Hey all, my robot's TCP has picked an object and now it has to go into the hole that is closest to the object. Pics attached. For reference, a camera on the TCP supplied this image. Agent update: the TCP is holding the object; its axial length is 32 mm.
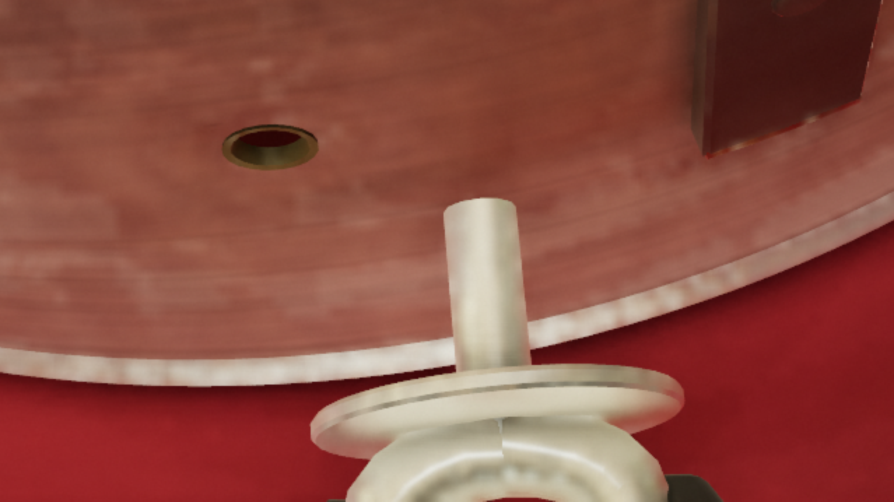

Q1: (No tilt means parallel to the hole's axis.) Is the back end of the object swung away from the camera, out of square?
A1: Yes
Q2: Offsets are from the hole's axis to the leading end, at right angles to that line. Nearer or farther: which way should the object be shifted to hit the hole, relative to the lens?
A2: Farther
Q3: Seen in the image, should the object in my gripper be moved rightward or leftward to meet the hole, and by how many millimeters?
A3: Leftward, 16.3 mm
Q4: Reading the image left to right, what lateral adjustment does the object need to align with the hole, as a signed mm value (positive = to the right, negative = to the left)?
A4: -16.3 mm
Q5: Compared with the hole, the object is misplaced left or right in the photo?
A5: Right
